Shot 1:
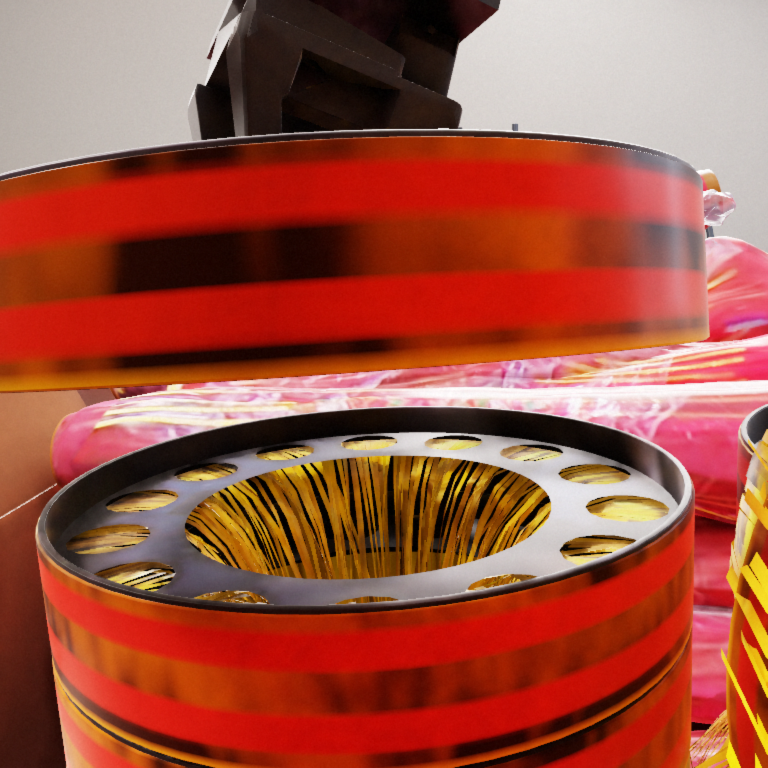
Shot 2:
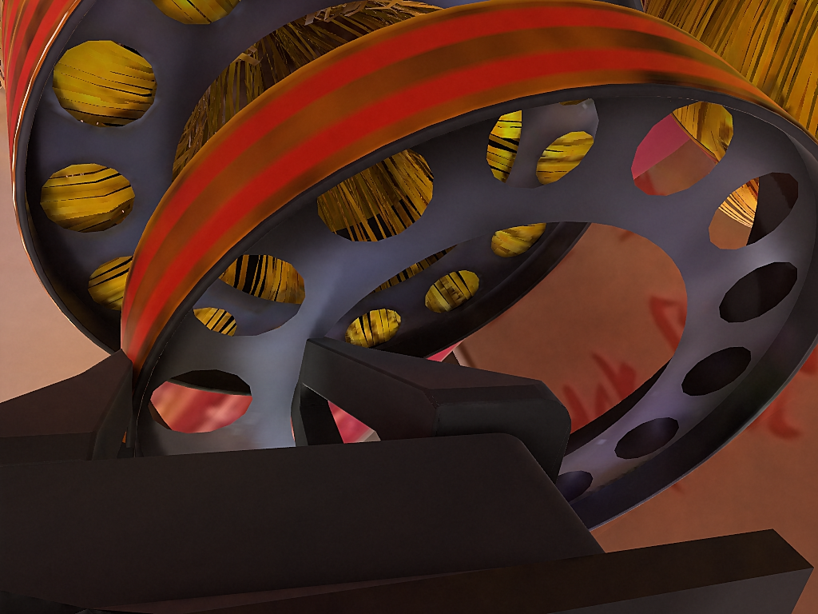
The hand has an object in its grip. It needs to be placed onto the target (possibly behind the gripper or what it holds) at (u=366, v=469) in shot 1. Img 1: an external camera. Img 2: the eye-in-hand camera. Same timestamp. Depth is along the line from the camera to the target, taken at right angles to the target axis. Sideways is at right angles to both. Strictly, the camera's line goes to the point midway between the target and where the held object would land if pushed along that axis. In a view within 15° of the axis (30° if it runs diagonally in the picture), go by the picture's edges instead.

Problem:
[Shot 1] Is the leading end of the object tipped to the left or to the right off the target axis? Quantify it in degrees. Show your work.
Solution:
Leading end at (331, 361)
30 mm back along its center line: (322, 233)
If it were straight, that would be at (323, 232)
The difference has a component of 0.7 px to the left
At about 4.3 px/mm, that's 0.7 / 4.3 = 0.2 mm
Its tail end leans asin(0.2 / 30) = 0° that way
=> 0 degrees
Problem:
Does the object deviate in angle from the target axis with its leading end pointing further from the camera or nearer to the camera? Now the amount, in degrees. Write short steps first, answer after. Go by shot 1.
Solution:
If it were straight, the object would be seen about 82° from end-on
It's seen about 89° from end-on
Its tail end leans 89 - 82 = 7° further from the camera, so its leading end points nearer to the camera
=> nearer, 7 degrees
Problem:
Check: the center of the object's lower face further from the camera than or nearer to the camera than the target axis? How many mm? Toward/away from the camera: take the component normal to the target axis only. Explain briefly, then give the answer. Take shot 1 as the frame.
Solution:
Shot 1: leading end at (331, 361), target at (366, 469)
Shot 2: leading end at (465, 319), target at (371, 199)
Let g be the gap along the axis, d the offset away from shot 1's camera, and s the offset to the right in shot 1
s ≈ -7.0 mm
In shot 1 it looks 26.0 mm out along the axis: 0.96 g + 0.28 d = 26.0
In shot 2 it looks 38.4 mm out along the axis: 0.7 g - 0.58 d - 0.42 s = 38.4
Solving: g = 33.2 mm, d = -21.0 mm
=> nearer, 21.0 mm
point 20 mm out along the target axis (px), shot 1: (362, 397)
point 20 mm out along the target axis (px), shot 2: (399, 250)
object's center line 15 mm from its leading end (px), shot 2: (485, 362)
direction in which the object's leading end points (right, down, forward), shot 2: [-0.27, -0.70, 0.67]
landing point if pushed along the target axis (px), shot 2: (417, 234)
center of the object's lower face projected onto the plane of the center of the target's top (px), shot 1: (341, 495)
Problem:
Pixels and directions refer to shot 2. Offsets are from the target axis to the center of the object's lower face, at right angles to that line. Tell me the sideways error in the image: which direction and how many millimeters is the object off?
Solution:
Right, 6.1 mm
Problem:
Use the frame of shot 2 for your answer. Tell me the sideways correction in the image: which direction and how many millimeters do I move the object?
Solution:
Left, 6.1 mm
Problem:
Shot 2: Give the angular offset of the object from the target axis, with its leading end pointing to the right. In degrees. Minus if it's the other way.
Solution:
+4
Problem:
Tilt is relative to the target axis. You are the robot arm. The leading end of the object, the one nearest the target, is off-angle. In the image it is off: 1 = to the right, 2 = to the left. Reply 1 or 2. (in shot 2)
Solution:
1
